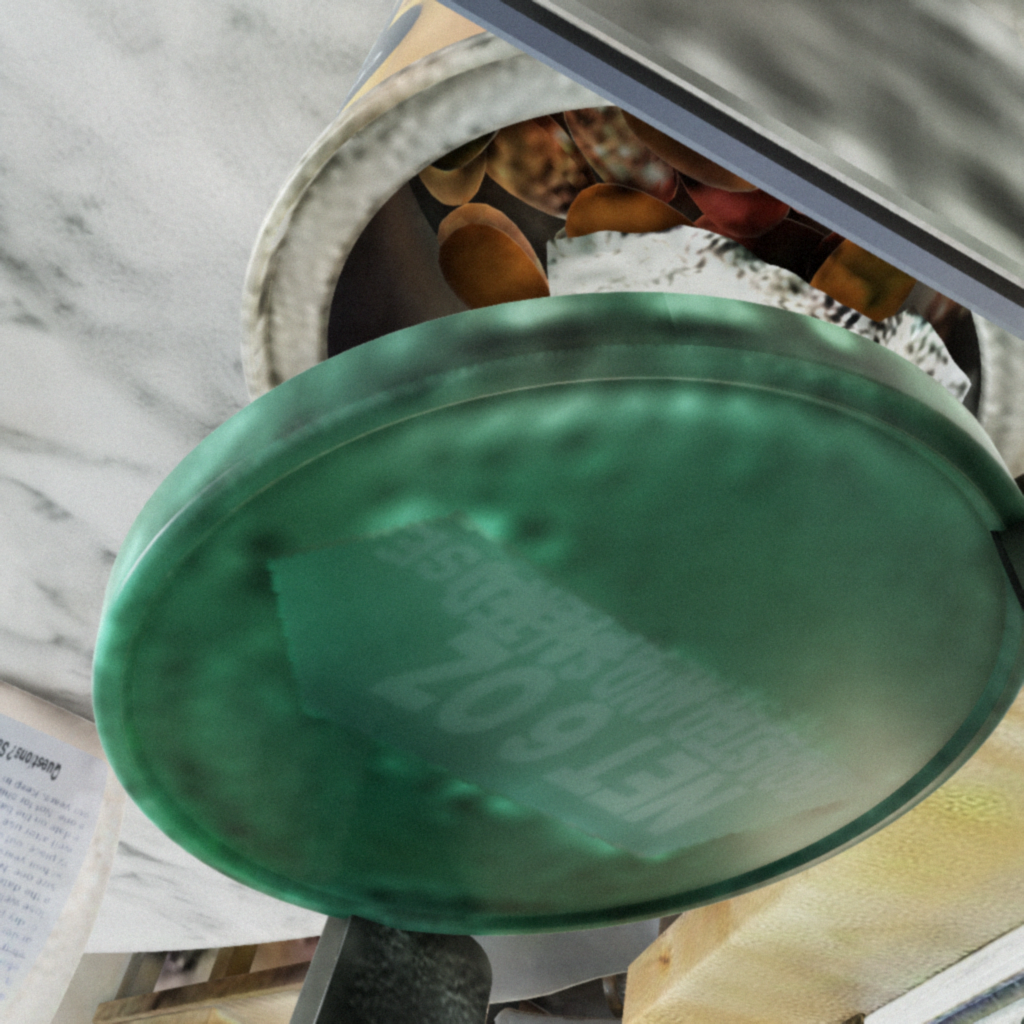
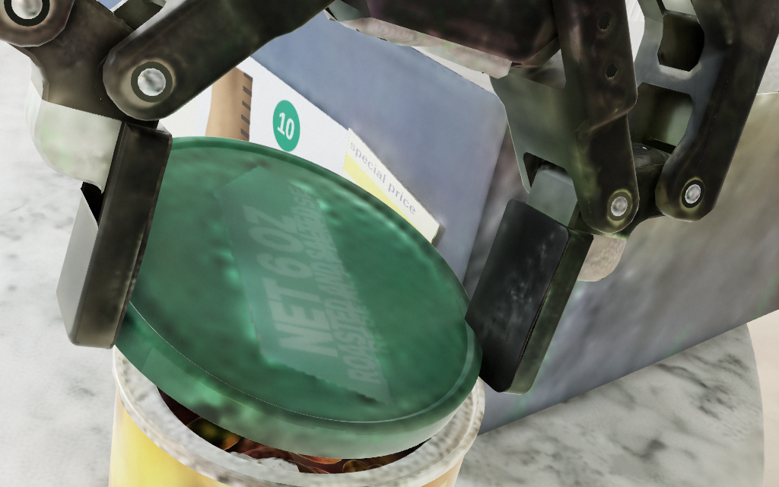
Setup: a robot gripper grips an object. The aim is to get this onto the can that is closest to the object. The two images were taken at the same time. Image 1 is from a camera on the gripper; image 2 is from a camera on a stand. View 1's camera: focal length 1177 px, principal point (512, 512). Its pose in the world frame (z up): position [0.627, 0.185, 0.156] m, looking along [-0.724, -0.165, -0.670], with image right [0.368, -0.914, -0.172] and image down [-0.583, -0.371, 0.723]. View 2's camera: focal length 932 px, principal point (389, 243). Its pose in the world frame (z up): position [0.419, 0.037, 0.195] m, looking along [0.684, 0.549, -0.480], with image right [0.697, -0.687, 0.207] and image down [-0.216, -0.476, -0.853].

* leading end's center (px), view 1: (570, 665)
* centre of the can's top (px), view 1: (633, 428)
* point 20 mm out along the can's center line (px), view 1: (611, 573)
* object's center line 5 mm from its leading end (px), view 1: (577, 707)
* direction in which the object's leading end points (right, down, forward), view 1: [-0.10, -0.71, 0.70]
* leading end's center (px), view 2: (286, 289)
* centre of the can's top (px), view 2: (305, 357)
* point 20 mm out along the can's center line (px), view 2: (320, 285)
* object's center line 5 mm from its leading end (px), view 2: (295, 272)
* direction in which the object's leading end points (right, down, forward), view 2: [-0.45, 0.74, 0.50]
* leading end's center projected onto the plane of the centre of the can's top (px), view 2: (270, 375)
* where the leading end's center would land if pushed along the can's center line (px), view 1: (599, 497)
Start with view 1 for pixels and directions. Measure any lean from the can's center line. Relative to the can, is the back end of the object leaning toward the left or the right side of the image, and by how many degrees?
Toward the right side, 15 degrees
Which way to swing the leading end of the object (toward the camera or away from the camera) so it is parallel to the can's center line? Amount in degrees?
toward, 3°
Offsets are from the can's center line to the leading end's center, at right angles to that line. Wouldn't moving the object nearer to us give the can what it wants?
Yes
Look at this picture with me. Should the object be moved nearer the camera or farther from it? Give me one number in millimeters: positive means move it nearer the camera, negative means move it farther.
+11.1 mm
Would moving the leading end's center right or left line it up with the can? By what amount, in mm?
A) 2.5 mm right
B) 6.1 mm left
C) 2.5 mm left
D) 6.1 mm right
A
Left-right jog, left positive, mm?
-2.5 mm
